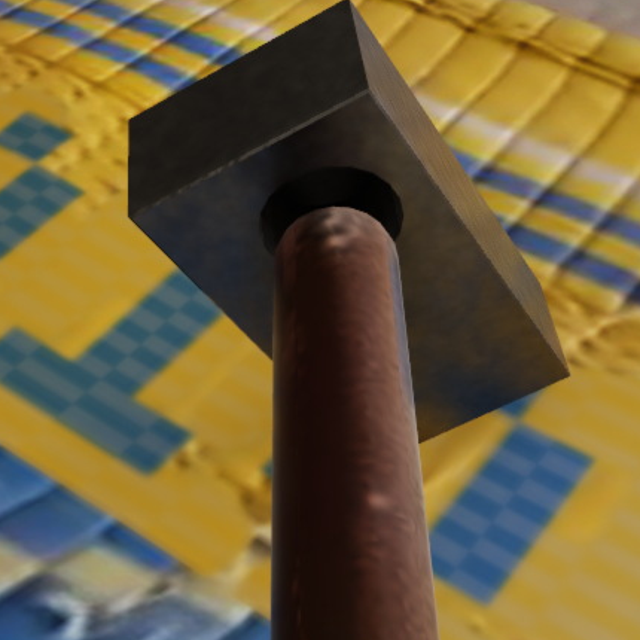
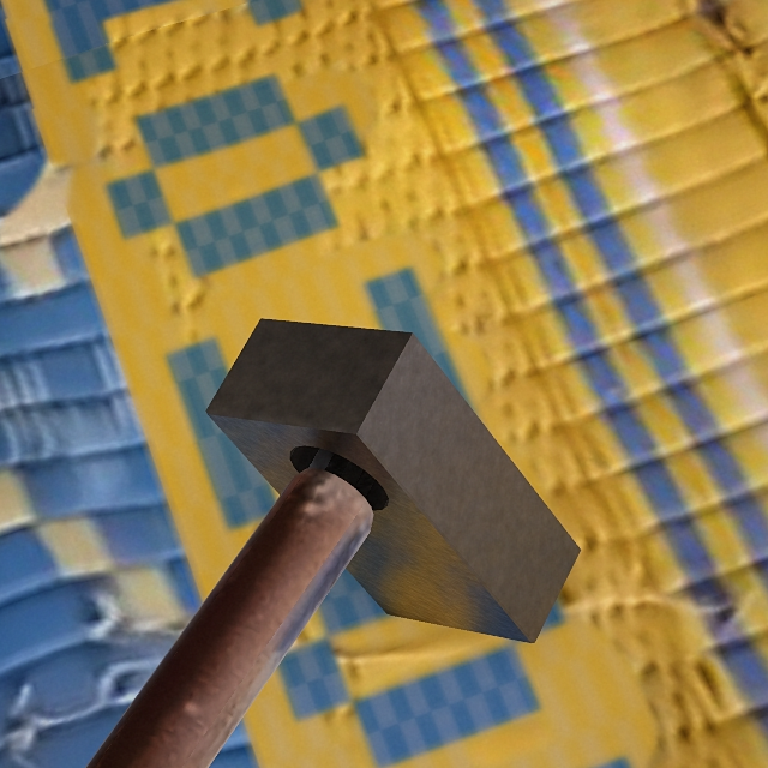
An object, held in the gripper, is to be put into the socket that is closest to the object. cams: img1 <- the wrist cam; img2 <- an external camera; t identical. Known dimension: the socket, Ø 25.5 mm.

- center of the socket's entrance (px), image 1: (331, 223)
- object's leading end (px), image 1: (335, 251)
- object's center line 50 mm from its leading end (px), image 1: (346, 465)
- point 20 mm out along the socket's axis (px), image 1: (344, 303)
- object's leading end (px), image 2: (337, 496)
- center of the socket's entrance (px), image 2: (338, 478)
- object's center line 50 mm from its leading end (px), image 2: (219, 664)
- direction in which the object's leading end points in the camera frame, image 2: [0.52, -0.73, 0.44]
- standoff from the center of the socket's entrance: 2.4 mm
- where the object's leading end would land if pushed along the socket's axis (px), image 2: (341, 488)
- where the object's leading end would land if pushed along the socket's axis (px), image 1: (334, 242)
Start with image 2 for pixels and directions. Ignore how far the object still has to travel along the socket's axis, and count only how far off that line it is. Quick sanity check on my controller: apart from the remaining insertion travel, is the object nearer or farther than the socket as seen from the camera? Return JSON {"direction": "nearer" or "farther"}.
{"direction": "farther"}
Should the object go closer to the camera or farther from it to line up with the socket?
Closer
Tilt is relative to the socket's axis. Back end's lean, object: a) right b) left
b
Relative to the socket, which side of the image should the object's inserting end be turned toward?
Left
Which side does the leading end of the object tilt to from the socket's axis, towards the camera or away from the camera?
away
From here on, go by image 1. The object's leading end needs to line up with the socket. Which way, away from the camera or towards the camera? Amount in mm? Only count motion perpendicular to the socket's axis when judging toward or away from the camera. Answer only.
towards, 4.7 mm
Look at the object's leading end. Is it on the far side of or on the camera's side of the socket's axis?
far side
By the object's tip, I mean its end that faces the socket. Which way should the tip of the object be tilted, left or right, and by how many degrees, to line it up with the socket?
Left, 4 degrees
